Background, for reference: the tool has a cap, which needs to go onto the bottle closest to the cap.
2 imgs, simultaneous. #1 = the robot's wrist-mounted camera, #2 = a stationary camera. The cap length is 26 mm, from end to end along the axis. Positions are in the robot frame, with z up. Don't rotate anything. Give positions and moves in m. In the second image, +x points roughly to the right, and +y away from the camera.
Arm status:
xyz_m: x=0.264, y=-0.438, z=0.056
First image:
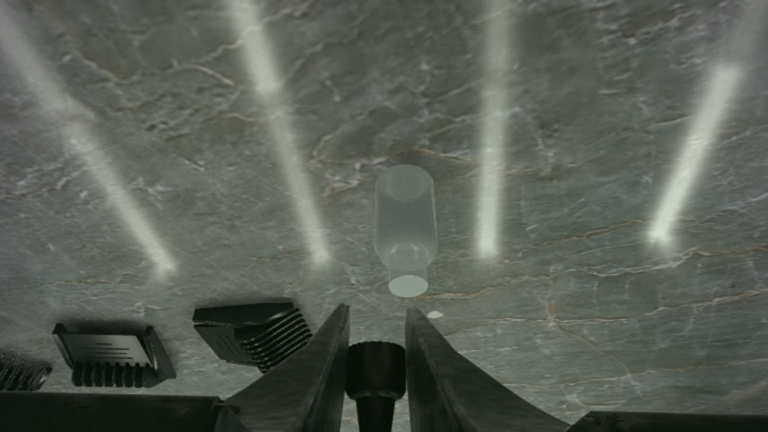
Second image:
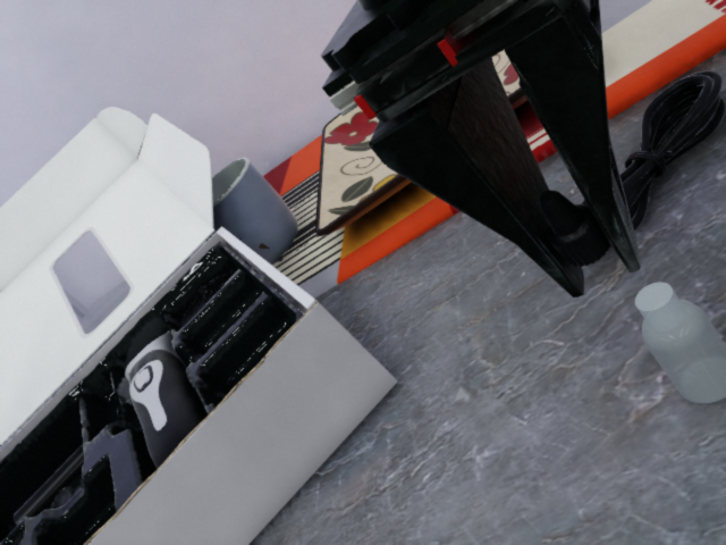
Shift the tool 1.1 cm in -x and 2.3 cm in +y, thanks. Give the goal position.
x=0.253, y=-0.415, z=0.056
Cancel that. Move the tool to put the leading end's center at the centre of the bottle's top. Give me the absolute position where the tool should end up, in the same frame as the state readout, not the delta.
x=0.271, y=-0.446, z=0.033
